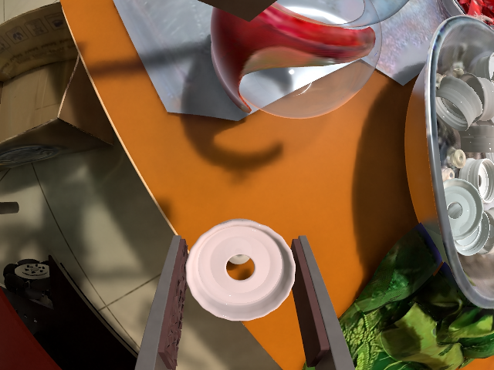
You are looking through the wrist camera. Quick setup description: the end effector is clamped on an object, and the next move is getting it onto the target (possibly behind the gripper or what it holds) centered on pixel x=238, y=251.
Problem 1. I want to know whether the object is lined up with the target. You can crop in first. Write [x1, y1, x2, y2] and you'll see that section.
[160, 200, 300, 340]
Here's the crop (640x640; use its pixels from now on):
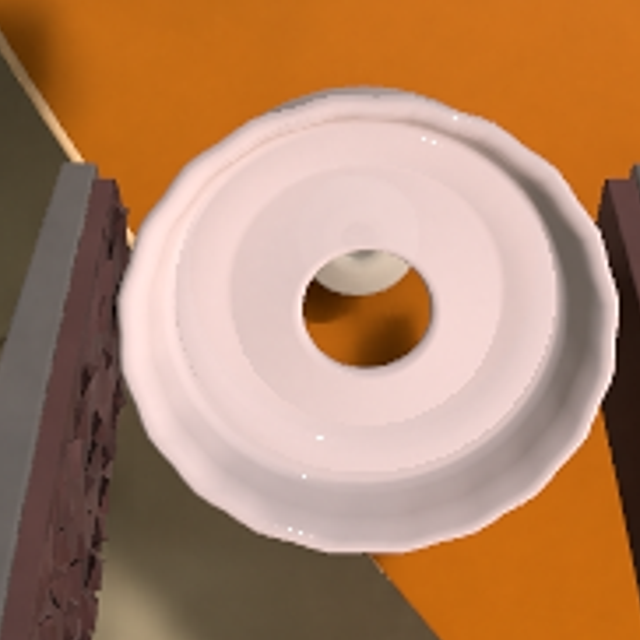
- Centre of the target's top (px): (357,237)
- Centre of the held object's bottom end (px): (363,268)
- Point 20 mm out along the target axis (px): (360,277)
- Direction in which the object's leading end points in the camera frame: [-0.05, -0.02, 1.00]
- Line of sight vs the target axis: 14°
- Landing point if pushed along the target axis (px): (359,214)
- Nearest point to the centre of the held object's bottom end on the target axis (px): (361,295)

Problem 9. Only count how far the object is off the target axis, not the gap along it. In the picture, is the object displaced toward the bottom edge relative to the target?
No

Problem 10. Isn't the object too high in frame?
Yes
